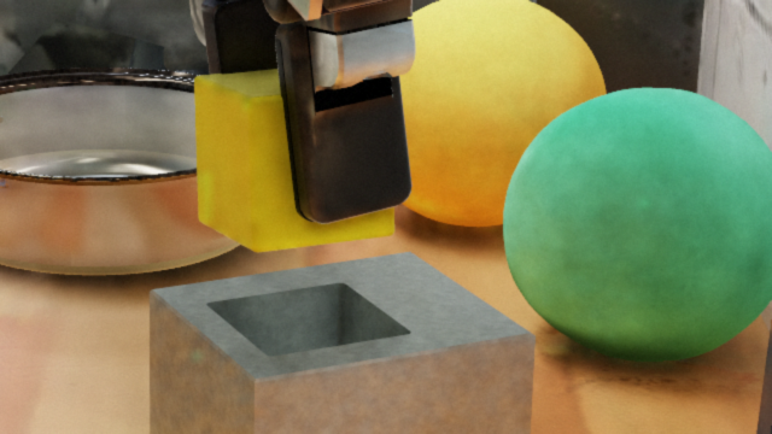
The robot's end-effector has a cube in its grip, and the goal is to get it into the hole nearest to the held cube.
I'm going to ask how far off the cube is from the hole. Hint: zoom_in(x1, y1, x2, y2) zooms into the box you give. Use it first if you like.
zoom_in(60, 44, 450, 434)
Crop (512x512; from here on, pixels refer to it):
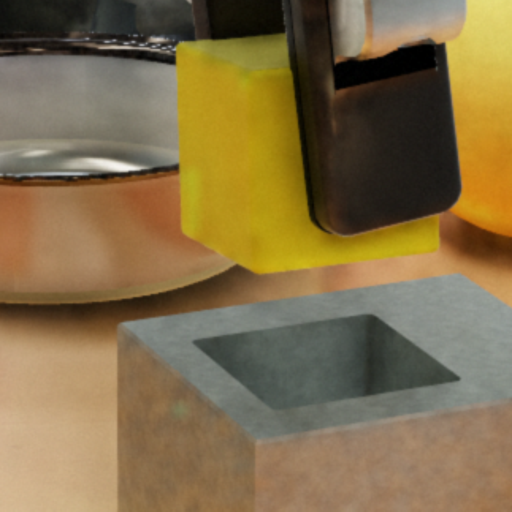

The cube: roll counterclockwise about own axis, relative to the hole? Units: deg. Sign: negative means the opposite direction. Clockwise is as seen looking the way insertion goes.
-2

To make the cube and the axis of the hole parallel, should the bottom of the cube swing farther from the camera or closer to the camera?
Farther

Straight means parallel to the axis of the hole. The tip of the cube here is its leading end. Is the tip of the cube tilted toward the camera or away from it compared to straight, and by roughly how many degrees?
Toward the camera, 6°

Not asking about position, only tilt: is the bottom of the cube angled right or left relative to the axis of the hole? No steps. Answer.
Right

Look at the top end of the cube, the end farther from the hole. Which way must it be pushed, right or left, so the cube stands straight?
Right
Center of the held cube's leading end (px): (308,244)
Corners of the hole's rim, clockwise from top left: (189,340), (371,313), (463,380), (273,411)
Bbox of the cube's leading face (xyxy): [179, 214, 442, 276]
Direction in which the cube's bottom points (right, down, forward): [0.01, 0.97, 0.22]
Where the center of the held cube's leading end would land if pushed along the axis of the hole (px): (306,361)
